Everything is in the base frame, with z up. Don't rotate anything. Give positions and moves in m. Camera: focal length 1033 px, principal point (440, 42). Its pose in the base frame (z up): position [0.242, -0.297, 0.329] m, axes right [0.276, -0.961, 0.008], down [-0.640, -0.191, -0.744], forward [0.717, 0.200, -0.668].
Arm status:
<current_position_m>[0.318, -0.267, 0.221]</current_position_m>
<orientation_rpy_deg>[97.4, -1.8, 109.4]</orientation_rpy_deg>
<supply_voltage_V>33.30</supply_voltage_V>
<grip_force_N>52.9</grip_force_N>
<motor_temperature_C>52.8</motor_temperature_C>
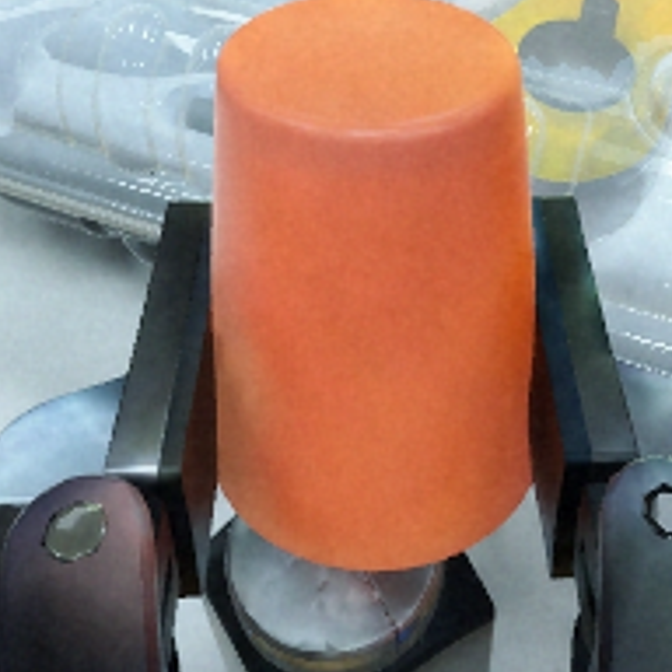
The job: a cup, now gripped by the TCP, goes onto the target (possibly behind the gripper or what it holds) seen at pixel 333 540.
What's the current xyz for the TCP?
[0.318, -0.267, 0.221]
